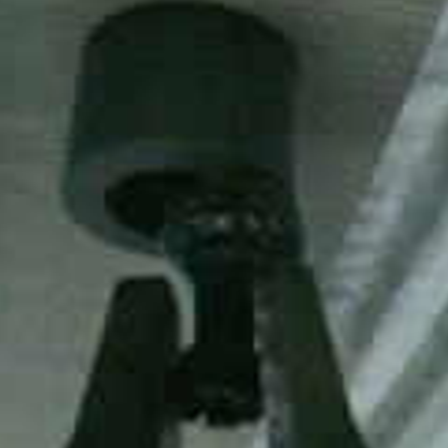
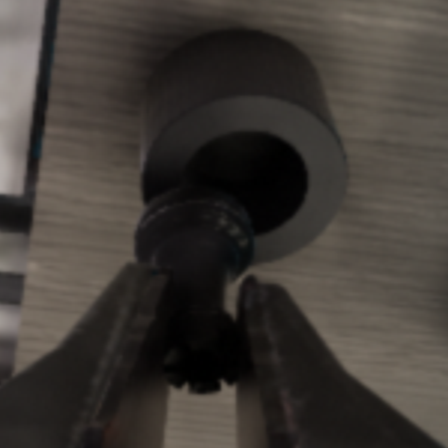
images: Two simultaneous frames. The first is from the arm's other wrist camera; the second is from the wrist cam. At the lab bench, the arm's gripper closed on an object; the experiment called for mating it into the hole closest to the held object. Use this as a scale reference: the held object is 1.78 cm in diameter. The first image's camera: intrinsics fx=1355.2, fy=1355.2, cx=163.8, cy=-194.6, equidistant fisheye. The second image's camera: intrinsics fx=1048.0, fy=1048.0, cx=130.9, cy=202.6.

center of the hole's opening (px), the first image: (177, 207)
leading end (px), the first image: (235, 217)
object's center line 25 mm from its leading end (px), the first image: (219, 392)
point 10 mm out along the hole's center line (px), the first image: (171, 275)
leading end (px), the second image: (192, 228)
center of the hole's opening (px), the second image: (244, 185)
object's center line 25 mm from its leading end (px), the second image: (202, 354)
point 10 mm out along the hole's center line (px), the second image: (250, 224)
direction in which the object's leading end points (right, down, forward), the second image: [-0.01, -0.64, 0.76]
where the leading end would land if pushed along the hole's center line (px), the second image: (191, 213)
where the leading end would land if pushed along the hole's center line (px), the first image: (237, 190)
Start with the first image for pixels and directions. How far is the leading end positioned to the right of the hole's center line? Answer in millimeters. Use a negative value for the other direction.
7.4
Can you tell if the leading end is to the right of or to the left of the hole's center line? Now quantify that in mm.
right, 7.4 mm
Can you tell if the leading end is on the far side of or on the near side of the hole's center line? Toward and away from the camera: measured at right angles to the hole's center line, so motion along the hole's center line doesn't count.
near side
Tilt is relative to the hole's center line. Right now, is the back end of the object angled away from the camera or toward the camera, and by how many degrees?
Toward the camera, 6 degrees
